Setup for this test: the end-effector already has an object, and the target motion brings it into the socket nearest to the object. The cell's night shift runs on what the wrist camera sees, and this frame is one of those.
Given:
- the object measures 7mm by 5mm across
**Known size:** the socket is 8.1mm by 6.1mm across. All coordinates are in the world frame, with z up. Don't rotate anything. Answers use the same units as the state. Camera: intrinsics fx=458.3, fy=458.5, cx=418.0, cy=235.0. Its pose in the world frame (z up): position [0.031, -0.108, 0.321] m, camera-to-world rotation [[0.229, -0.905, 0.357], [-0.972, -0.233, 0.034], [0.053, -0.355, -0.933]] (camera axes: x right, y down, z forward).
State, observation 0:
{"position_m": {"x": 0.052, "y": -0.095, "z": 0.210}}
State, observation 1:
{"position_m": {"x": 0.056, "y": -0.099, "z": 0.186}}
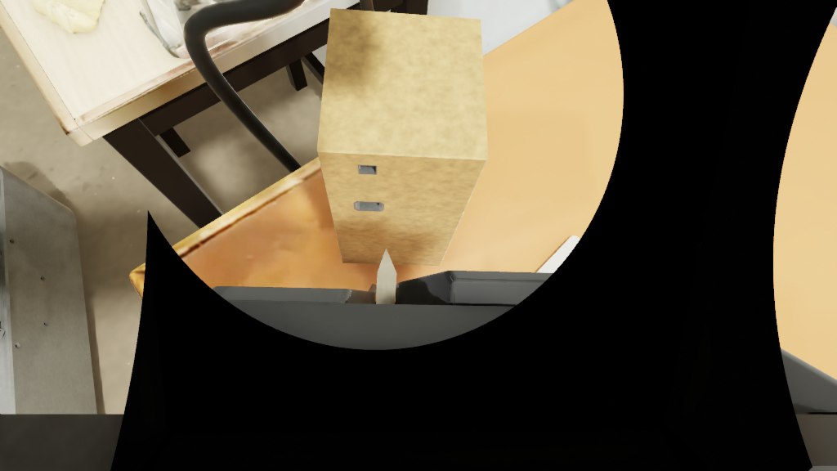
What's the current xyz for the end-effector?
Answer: {"x": 0.056, "y": -0.099, "z": 0.186}

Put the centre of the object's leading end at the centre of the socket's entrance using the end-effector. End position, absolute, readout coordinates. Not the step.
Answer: {"x": 0.067, "y": -0.091, "z": 0.189}
